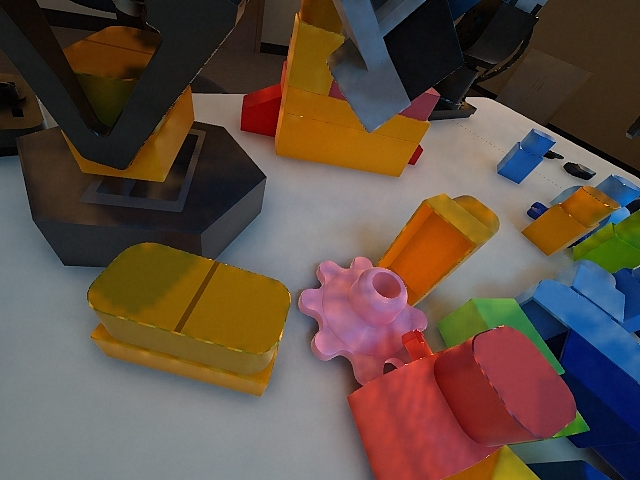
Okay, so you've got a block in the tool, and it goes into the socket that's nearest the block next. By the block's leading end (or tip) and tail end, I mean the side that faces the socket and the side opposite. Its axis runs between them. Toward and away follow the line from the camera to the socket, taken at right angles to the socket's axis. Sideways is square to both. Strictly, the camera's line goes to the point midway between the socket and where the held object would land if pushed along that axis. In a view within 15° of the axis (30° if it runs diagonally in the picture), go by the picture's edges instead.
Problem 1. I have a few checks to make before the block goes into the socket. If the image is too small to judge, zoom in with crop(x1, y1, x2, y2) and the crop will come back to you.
crop(10, 40, 250, 280)
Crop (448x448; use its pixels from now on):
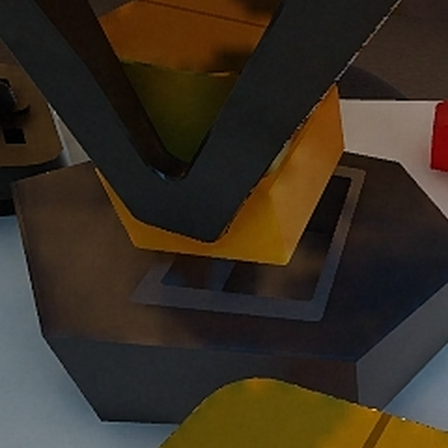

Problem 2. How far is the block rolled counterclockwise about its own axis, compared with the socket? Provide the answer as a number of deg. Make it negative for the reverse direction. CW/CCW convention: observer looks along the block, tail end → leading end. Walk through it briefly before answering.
Across its leading end, its midline runs from (192, 178) to (320, 198)
Matched to the socket, that would run from (191, 180) to (321, 196)
So it's rolled about 3° clockwise
=> -3

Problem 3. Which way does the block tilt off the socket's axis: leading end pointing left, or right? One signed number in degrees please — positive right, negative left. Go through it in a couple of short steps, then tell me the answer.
Leading end at (258, 188)
30 mm back along its center line: (225, 65)
If it were straight, that would be at (234, 66)
The difference has a component of 8.8 px left
At about 5.37 px/mm, that's 8.8 / 5.37 = 1.6 mm
Its tail end leans asin(1.6 / 30) = 3° that way, so its leading end points right
=> +3

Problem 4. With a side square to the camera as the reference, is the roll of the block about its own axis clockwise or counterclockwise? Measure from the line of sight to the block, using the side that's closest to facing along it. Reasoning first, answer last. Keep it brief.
Across its leading end, its midline runs from (192, 178) to (320, 198)
Square to the camera, that would run from (188, 191) to (321, 185)
So it's rolled about 24° clockwise
=> clockwise

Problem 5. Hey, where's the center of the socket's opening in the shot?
(273, 221)

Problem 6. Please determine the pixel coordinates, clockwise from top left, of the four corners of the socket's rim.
(242, 157), (352, 178), (311, 301), (158, 284)

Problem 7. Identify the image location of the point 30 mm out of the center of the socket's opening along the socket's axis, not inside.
(253, 112)

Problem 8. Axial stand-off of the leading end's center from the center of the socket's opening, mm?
9.5 mm

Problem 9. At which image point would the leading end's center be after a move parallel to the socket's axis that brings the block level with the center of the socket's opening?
(264, 219)
